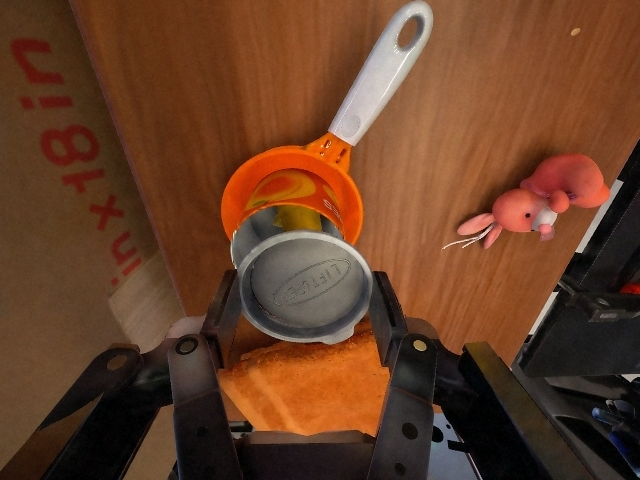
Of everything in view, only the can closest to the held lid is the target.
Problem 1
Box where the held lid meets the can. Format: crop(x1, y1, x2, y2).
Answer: crop(200, 120, 480, 400)
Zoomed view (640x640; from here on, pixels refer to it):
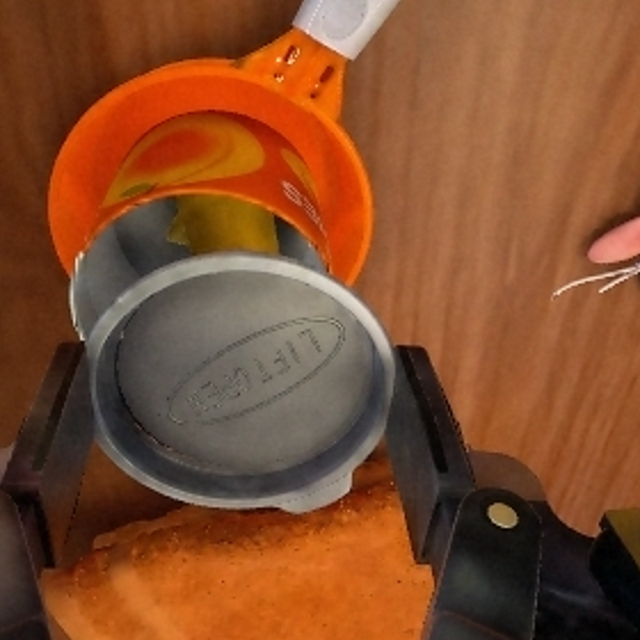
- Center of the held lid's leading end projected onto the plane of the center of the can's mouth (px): (242, 322)
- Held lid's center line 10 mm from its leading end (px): (240, 399)
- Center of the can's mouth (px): (205, 310)
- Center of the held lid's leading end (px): (241, 370)
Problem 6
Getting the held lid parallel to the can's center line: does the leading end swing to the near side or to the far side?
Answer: Near side
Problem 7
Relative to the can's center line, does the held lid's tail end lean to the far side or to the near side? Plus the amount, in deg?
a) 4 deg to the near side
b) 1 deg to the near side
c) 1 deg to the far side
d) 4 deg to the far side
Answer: a
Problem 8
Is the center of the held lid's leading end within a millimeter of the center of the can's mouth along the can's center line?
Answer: No
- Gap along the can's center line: 17.9 mm
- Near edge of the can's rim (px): (209, 193)
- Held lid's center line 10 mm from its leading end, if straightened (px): (240, 401)
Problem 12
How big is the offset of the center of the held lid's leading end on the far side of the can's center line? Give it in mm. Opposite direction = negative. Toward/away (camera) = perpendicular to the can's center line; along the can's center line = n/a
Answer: 2.7
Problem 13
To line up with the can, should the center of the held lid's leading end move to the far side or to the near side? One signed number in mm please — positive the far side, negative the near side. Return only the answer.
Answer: -2.7
